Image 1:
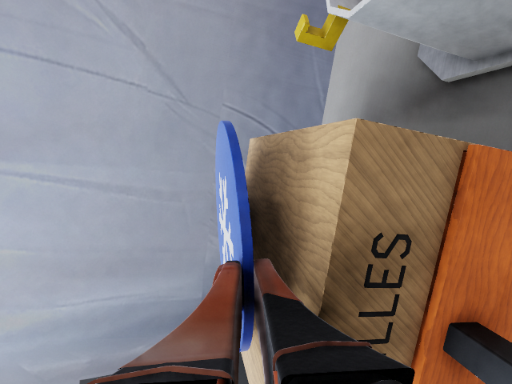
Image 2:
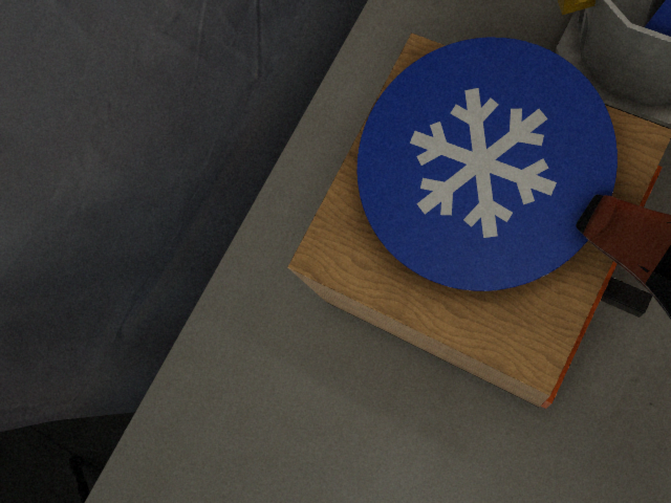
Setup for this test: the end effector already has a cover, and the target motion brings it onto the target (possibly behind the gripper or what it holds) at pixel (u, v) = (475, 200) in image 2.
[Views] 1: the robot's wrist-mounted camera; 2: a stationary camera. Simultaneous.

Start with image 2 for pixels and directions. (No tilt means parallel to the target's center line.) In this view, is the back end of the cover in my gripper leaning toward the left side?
Yes

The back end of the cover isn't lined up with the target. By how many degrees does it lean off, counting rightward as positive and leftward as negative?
-6°

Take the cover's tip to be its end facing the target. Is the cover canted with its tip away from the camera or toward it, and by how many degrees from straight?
Tip away from the camera, 8°

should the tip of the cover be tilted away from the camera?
no

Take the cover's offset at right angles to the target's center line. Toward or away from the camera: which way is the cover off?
Away from the camera

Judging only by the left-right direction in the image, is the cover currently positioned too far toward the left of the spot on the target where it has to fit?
No

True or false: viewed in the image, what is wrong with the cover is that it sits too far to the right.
True

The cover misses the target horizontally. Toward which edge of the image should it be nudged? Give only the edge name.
left
